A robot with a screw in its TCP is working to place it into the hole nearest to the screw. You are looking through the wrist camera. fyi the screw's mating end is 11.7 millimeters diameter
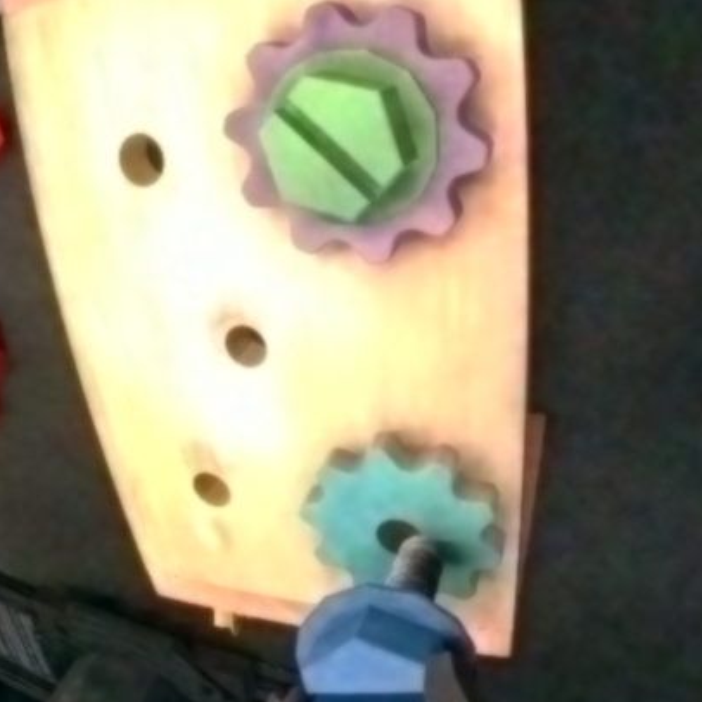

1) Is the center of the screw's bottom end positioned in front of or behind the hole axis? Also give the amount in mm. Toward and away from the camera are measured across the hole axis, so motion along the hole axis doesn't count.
0 mm
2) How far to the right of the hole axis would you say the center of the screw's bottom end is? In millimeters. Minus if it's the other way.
6
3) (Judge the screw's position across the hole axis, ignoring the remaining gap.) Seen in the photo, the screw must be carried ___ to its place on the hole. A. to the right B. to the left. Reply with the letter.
B
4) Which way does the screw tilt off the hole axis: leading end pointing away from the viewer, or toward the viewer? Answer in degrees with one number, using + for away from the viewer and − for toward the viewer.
17
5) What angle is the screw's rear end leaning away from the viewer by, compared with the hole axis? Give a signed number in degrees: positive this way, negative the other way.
-17
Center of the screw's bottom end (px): (420, 553)
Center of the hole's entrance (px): (399, 538)
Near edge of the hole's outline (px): (404, 521)
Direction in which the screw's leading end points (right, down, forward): [0.21, -0.22, 0.95]
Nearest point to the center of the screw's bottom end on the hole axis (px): (396, 544)
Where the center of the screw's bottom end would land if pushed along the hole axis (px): (423, 546)
